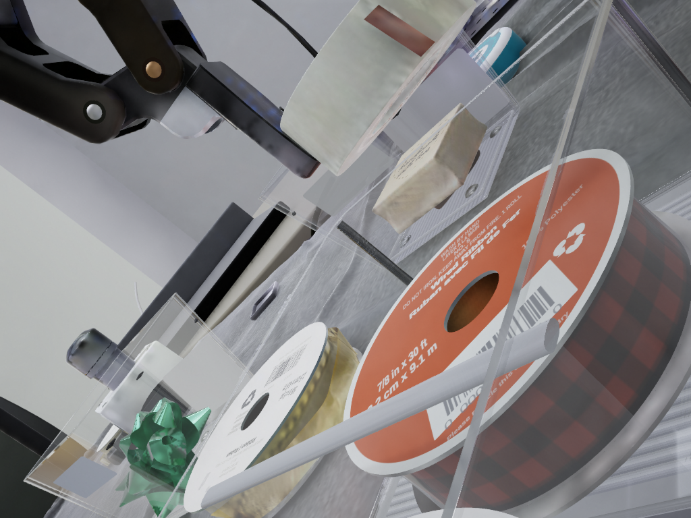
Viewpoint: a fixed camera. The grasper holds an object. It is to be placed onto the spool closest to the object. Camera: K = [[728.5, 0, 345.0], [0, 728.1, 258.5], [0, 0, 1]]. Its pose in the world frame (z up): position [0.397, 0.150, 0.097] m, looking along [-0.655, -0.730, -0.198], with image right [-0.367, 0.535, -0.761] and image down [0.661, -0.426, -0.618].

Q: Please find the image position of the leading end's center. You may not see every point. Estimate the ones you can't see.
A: (406, 91)
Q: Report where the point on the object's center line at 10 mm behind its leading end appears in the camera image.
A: (375, 65)
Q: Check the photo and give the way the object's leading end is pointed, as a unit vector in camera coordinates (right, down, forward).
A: [0.77, 0.64, 0.02]
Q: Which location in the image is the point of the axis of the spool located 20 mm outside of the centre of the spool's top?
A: (411, 251)
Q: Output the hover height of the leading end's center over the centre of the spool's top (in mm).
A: 46 mm
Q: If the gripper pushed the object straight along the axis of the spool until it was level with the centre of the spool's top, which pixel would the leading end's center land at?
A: (539, 209)
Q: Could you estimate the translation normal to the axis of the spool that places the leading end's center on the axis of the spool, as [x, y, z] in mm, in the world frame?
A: [23.2, -18.1, 0.0]
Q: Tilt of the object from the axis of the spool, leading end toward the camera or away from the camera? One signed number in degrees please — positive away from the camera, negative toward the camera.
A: -10
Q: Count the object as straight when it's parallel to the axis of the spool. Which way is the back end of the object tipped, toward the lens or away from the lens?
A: Away from the lens
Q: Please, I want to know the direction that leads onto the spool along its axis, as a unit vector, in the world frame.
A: [0.00, 0.00, -1.00]
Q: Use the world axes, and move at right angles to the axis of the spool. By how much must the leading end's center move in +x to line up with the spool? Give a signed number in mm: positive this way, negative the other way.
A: 23
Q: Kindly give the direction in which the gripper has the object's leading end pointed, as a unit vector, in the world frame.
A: [0.13, 0.13, -0.98]
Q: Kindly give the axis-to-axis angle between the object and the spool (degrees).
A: 10°
